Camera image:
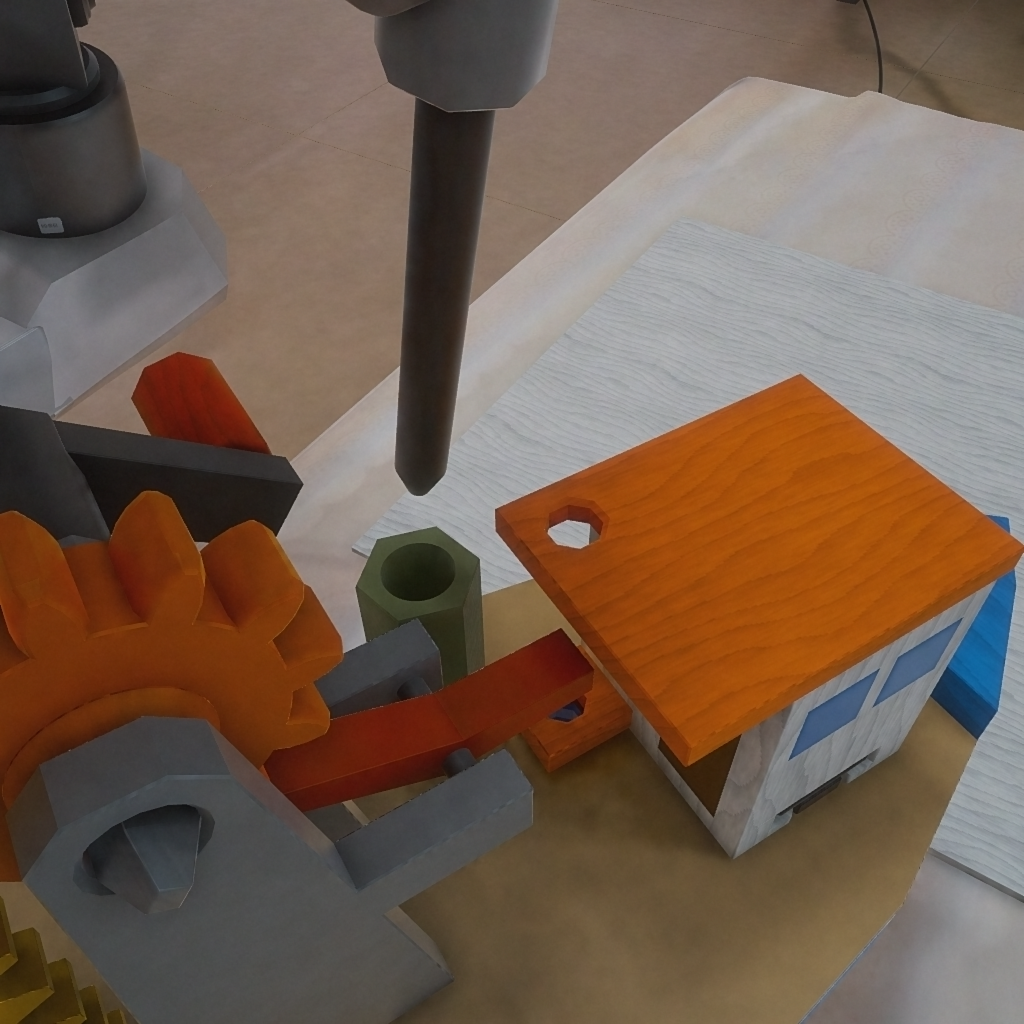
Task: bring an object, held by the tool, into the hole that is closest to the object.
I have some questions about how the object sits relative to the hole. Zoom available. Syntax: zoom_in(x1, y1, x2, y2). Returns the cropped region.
zoom_in(270, 320, 620, 670)
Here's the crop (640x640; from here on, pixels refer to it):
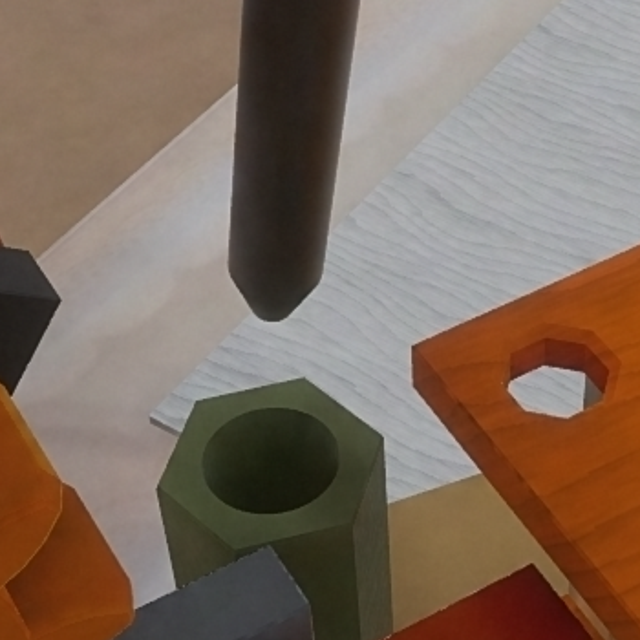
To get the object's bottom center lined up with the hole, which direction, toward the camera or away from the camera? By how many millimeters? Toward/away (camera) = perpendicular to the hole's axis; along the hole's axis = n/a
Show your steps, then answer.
Bottom at (271, 306), hole at (270, 459)
Gap along the axis ≈ 14.9 mm
Pushed straight in, it lands at (283, 407)
Its miss has a component of 50.2 px away from the camera
Scale that way ≈ 7.44 px/mm
Offset = 50.2 / 7.44 = 6.7 mm
Answer: Toward, 6.7 mm
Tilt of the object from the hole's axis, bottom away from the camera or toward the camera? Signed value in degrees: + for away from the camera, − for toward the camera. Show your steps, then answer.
Bottom at (271, 306)
30 mm back along its center line: (291, 102)
If it were straight, that would be at (243, 56)
The difference has a component of 43.5 px toward the camera
At about 7.44 px/mm, that's 43.5 / 7.44 = 5.8 mm
Its tail end leans asin(5.8 / 30) = 11° that way, so its bottom points away from the camera
Answer: 11
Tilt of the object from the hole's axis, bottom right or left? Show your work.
Bottom at (271, 306)
30 mm back along its center line: (291, 102)
If it were straight, that would be at (243, 56)
The difference has a component of 41.3 px right
At about 12.02 px/mm, that's 41.3 / 12.02 = 3.4 mm
Its tail end leans asin(3.4 / 30) = 7° that way, so its bottom points left
Answer: Left
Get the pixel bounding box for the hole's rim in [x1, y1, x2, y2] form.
[201, 407, 340, 514]
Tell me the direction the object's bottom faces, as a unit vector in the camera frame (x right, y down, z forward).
[-0.14, 0.54, 0.83]
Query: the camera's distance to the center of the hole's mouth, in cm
17.5 cm
